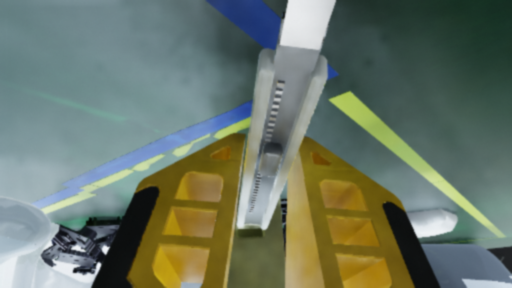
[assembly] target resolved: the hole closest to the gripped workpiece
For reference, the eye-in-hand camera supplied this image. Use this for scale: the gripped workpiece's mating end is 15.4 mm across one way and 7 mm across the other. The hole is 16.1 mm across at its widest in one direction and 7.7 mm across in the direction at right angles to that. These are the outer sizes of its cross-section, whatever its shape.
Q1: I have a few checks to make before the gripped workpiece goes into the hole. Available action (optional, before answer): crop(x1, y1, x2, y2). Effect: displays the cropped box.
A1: crop(200, 160, 300, 260)
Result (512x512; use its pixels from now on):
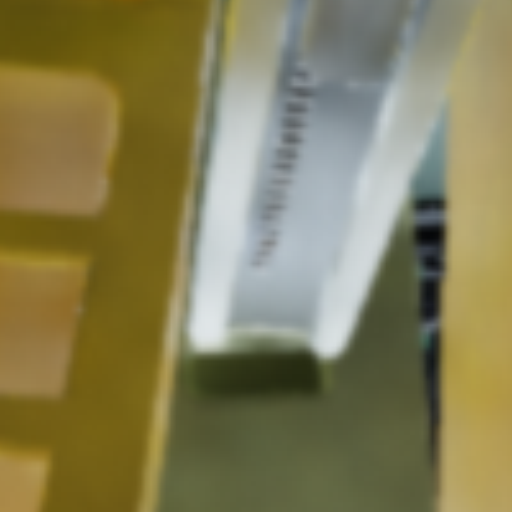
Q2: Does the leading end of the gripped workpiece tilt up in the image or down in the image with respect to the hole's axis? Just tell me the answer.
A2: Down
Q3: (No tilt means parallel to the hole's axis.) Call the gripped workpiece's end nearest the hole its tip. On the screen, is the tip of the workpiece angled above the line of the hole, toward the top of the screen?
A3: No
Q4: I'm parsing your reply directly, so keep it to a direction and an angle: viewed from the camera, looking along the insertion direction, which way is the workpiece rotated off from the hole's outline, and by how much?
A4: clockwise 8°
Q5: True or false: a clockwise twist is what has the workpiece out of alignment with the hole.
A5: True
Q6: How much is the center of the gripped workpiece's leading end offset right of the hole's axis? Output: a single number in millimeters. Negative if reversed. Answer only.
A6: -0.3
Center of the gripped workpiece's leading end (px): (267,318)
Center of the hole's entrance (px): (258,361)
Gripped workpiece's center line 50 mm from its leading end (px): (320,113)
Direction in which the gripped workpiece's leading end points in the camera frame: [-0.09, 0.49, 0.87]
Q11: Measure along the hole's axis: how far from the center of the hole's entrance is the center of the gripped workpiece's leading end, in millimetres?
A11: Hard to tell when looking along the axis: probably 10 to 32 mm. A side view would settle it.
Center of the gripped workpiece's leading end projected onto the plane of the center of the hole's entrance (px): (256,361)
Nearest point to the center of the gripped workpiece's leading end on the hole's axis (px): (270,318)
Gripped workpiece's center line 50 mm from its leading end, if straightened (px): (304,178)
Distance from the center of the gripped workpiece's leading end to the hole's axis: 0.3 mm
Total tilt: 6°
